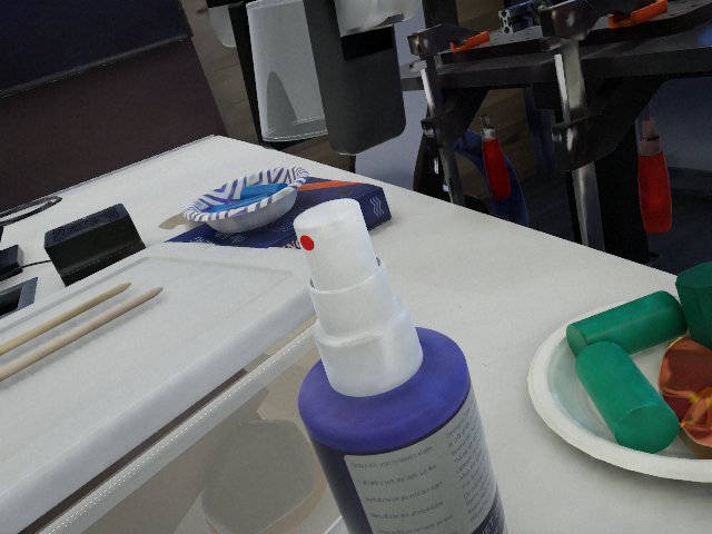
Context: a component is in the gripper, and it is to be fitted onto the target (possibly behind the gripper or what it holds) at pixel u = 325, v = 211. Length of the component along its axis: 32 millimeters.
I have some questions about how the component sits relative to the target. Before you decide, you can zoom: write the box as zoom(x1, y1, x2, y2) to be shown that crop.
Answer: zoom(100, 0, 490, 390)
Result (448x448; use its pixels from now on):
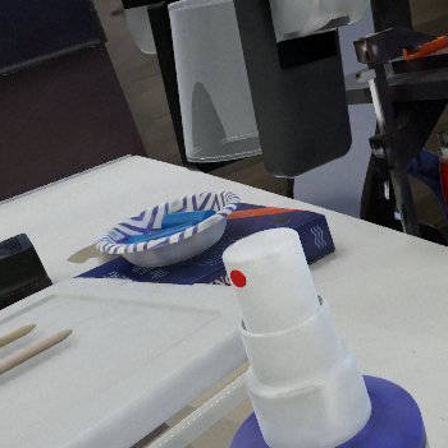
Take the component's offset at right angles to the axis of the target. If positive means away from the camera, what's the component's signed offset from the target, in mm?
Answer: +12 mm
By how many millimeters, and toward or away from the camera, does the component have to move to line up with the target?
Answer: 12 mm toward the camera.
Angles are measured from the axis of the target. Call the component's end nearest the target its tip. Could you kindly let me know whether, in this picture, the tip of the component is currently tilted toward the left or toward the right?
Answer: The tip is tilted toward the left.
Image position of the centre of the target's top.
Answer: (258, 242)
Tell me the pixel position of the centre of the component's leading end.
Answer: (243, 147)
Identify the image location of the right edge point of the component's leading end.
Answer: (298, 136)
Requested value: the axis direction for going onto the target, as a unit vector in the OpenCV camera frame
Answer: [0.28, 0.87, 0.39]
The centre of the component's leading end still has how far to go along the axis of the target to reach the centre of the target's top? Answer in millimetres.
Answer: 19 mm
